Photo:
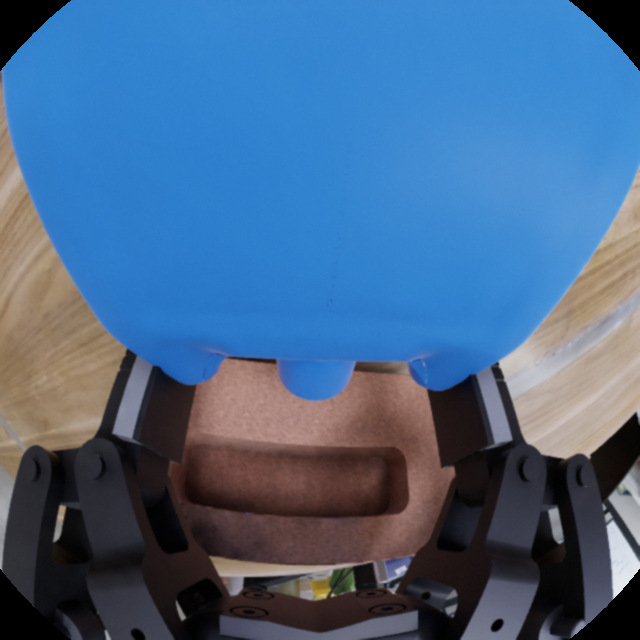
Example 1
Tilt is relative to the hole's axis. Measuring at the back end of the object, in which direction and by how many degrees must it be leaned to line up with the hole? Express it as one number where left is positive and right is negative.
-5.2°
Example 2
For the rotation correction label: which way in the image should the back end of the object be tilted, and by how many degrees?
Right, 5.2°
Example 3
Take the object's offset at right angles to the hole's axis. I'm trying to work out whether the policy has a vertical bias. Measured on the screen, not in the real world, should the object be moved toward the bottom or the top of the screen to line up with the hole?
Bottom
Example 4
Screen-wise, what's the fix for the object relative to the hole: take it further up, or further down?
Take it further down on the screen.
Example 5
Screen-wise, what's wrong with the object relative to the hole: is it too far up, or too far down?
It's too far up on the screen.
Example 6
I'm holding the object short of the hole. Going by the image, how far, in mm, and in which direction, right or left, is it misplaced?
2.3 mm, right
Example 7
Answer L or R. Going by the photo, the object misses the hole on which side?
R
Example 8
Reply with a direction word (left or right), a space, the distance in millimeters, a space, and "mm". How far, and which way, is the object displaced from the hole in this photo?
right 2.3 mm
